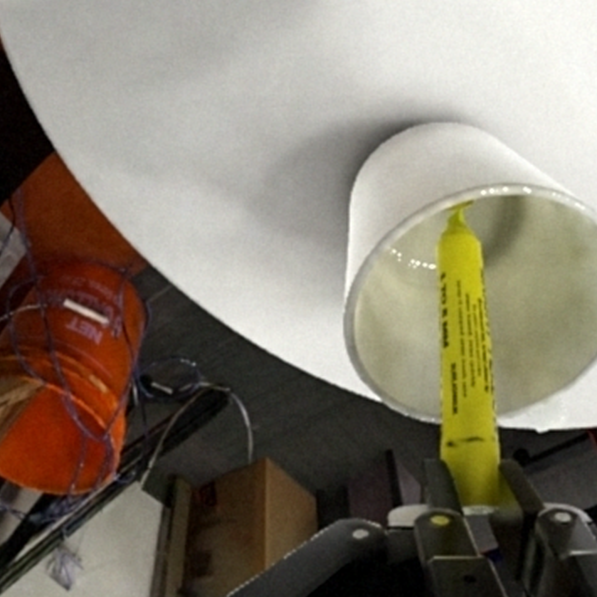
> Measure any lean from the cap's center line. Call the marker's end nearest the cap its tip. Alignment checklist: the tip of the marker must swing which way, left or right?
left
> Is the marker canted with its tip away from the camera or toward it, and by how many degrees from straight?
Tip away from the camera, 14°
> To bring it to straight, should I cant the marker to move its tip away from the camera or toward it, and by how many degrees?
Tip toward the camera, 14°
